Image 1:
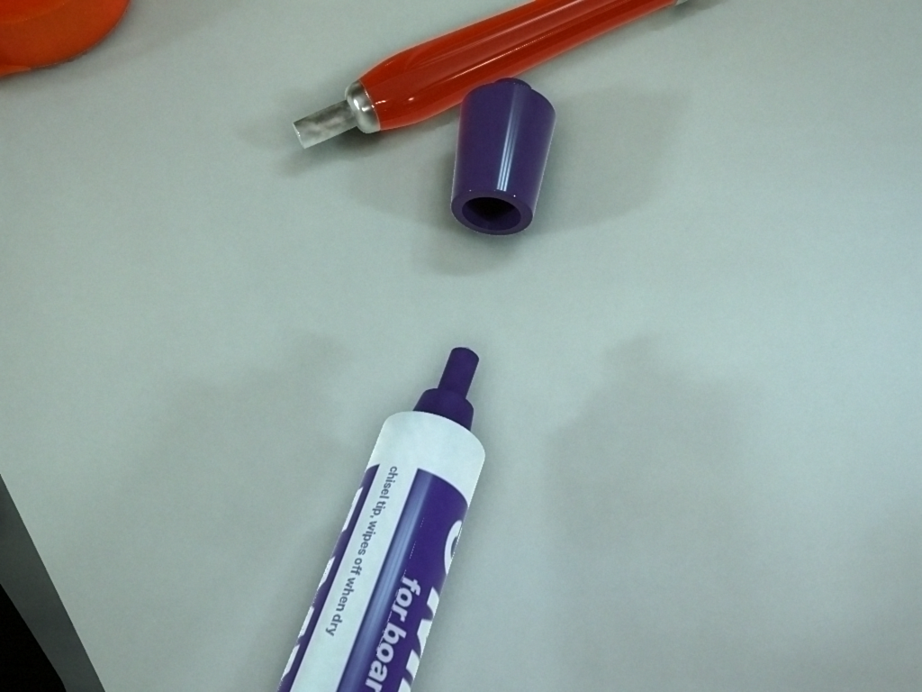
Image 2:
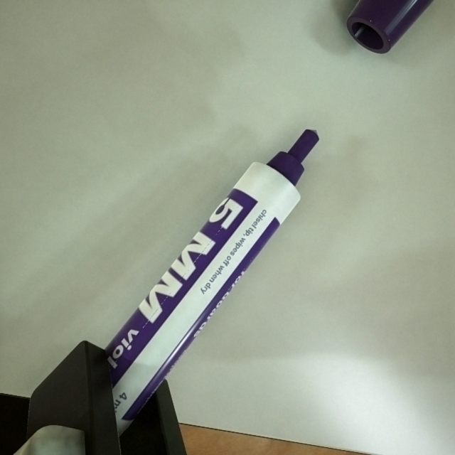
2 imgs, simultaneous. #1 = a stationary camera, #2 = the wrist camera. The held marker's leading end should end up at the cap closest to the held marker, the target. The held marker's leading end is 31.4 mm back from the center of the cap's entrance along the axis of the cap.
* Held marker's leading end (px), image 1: (468, 347)
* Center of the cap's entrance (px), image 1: (491, 214)
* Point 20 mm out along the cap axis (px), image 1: (475, 307)
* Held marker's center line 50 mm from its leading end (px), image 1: (369, 621)
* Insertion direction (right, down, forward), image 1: [0.15, -0.89, 0.42]
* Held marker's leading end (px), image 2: (316, 129)
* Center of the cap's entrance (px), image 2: (367, 36)
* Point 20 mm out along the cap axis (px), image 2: (324, 92)
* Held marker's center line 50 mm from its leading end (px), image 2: (209, 267)
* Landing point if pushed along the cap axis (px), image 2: (386, 38)
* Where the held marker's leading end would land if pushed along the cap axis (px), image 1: (494, 191)
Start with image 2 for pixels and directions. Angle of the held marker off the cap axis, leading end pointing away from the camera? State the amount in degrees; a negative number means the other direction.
13
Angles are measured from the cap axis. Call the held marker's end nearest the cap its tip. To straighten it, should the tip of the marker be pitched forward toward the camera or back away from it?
The tip should be pitched forward toward the camera.
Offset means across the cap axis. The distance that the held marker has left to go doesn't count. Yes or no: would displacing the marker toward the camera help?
No
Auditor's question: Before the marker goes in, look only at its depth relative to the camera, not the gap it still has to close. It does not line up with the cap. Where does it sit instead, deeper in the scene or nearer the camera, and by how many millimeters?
Nearer the camera, 5.7 mm
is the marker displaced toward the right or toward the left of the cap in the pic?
toward the right
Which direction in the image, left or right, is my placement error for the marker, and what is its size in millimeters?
Right, 4.8 mm
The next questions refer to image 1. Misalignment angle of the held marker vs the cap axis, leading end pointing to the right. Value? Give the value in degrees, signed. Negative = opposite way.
8
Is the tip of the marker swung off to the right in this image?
Yes.
